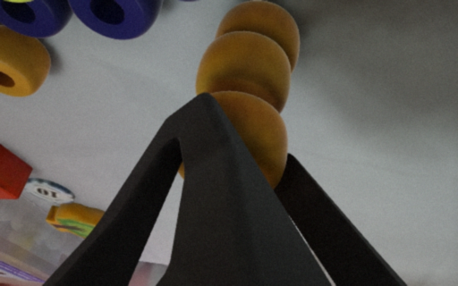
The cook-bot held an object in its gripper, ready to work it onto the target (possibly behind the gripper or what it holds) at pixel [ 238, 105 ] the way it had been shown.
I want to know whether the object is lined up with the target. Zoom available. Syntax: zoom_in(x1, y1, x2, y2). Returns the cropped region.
zoom_in(130, 0, 330, 200)
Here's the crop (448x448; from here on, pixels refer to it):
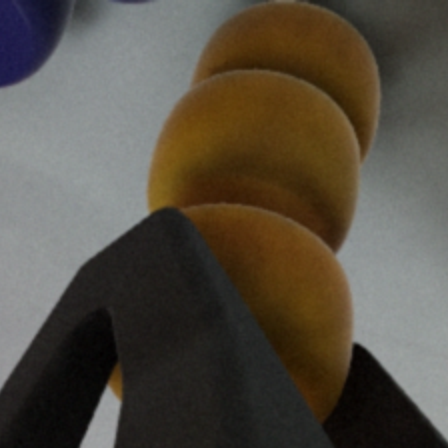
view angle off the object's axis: 52°
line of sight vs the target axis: 53°
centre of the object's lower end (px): (240, 269)
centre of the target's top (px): (243, 235)
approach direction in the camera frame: [0.17, -0.84, 0.52]
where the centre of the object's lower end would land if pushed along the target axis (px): (252, 210)
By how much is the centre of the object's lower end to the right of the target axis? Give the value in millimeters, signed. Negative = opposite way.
+0.6
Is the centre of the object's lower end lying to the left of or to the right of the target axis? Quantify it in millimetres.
0.6 mm right
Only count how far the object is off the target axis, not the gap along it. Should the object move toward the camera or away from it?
away
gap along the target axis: 9.2 mm
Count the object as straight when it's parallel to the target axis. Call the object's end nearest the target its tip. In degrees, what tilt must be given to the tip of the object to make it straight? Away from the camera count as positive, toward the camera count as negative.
-4°
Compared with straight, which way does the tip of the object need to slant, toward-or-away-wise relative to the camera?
Toward the camera
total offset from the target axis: 5.5 mm
